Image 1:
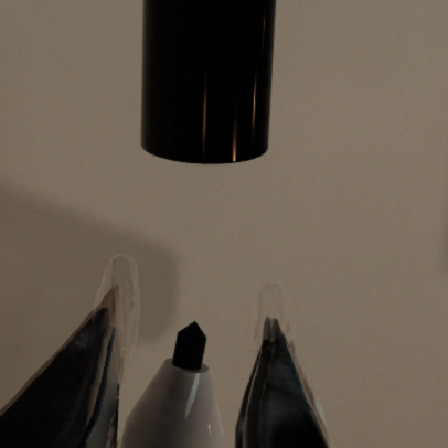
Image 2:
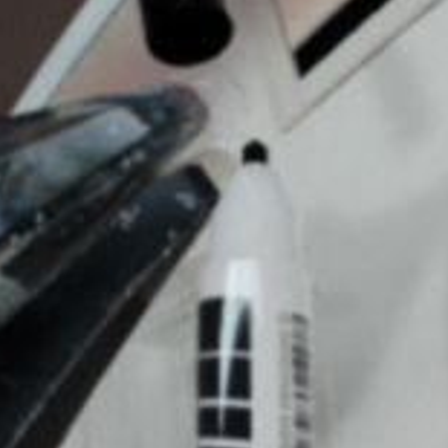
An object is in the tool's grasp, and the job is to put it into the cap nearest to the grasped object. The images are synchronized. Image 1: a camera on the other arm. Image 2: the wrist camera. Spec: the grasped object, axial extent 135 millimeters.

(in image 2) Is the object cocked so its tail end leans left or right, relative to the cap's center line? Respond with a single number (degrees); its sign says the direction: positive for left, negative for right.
+13
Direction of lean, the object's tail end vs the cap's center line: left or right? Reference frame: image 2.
Left
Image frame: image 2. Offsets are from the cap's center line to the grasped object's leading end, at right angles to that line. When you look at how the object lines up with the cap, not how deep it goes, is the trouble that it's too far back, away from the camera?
Yes
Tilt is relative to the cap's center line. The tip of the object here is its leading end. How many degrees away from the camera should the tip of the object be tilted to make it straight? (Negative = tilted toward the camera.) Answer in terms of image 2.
8°
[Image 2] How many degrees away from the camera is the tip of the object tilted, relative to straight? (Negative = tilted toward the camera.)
-8°
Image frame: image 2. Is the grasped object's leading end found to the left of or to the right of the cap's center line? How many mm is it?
Right, 6.0 mm
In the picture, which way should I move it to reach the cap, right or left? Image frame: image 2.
left
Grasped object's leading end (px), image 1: (195,320)
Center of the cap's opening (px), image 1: (204,145)
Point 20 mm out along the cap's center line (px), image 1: (198,300)
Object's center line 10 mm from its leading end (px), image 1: (180,394)
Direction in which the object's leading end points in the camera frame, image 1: [0.19, -0.98, -0.03]
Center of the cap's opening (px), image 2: (190,35)
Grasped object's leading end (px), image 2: (255,138)
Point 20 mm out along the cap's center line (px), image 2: (209,118)
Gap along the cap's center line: 25.8 mm
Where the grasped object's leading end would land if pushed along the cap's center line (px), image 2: (225,30)
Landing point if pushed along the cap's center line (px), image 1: (201,132)
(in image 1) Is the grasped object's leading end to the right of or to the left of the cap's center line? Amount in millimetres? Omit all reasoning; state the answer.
Left, 0.4 mm
